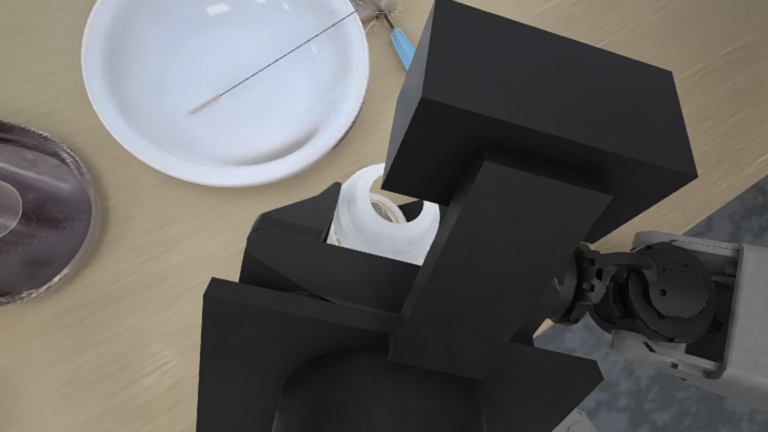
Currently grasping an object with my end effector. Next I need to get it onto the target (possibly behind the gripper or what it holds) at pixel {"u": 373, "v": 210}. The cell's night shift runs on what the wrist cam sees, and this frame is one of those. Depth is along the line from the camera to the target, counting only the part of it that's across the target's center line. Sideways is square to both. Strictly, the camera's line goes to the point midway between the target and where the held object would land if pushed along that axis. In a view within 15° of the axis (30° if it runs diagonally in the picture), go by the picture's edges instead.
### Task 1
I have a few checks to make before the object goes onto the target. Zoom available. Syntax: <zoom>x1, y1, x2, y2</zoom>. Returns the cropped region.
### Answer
<zoom>290, 130, 450, 290</zoom>
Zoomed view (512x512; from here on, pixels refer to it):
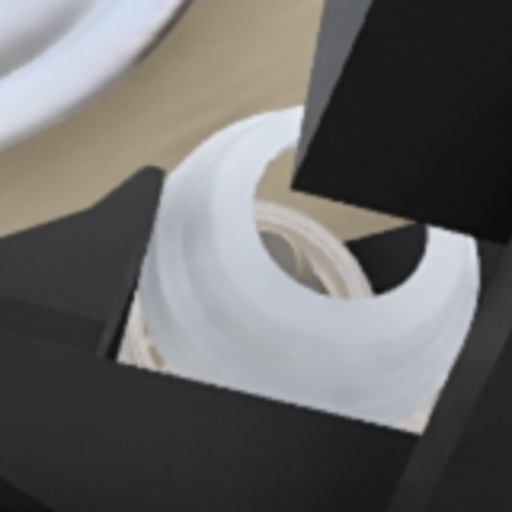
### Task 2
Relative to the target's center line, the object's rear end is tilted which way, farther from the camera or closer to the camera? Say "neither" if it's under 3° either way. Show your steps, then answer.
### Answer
Bottom at (305, 281)
20 mm back along its center line: (337, 225)
If it were straight, that would be at (329, 247)
The difference has a component of 23.5 px farther from the camera
At about 6.86 px/mm, that's 23.5 / 6.86 = 3.4 mm
Its rear end leans asin(3.4 / 20) = 10° that way, so its bottom points closer to the camera
Final answer: farther
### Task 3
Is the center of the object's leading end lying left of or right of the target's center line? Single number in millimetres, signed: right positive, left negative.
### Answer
6.8
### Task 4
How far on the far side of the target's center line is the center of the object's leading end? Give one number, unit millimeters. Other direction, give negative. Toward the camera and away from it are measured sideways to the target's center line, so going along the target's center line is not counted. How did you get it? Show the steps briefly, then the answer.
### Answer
Bottom at (305, 281), target at (267, 259)
Gap along the axis ≈ 5.4 mm
Pushed straight on, it lands at (299, 289)
Its miss has a component of 8.7 px closer to the camera
Scale that way ≈ 6.19 px/mm
Offset = 8.7 / 6.19 = 1.4 mm
Final answer: -1.4
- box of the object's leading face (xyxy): [135, 131, 467, 446]
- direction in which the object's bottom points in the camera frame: [-0.22, 0.39, 0.89]
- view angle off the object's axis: 27°
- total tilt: 10°
